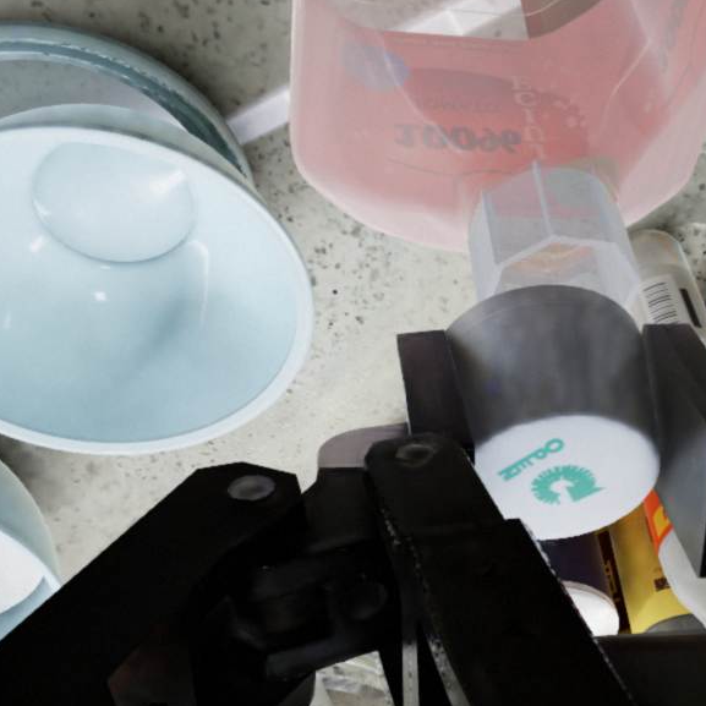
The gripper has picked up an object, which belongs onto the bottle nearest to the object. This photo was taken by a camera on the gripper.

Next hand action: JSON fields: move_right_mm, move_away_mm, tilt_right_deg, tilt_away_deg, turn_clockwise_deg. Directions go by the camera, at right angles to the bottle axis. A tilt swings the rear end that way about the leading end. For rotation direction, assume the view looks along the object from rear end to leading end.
{"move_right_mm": 5.9, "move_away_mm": 4.2, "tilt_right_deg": 1, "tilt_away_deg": 0, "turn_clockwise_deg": 0}
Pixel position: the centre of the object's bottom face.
(536, 361)
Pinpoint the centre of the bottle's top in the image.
(560, 297)
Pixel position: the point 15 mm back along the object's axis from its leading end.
(549, 436)
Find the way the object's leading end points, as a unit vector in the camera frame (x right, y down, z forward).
[-0.06, -0.73, 0.68]
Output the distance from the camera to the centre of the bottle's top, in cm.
19.1 cm
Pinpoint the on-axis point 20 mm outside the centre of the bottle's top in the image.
(580, 384)
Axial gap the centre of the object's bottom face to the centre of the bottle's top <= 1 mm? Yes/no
no
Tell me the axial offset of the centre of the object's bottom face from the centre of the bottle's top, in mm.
17
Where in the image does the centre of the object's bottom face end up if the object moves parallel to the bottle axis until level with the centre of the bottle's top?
(521, 287)
